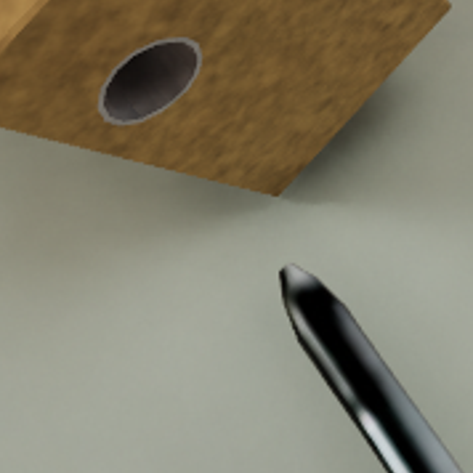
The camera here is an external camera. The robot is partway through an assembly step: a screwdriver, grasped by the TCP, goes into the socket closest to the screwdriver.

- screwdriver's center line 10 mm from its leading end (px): (346, 362)
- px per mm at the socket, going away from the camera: 5.5
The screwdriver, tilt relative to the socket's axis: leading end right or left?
right
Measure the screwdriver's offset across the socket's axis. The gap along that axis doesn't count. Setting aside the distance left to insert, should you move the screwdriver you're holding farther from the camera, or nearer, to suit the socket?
Nearer
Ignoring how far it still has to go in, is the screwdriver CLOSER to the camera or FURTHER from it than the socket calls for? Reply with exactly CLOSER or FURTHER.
FURTHER
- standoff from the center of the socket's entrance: 23.4 mm
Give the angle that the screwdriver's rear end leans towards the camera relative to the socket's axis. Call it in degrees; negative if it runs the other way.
4
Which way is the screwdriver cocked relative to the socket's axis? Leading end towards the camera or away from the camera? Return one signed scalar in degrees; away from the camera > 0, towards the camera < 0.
4
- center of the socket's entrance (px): (152, 80)
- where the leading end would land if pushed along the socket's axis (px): (154, 100)
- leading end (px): (285, 268)
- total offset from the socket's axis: 3.3 mm
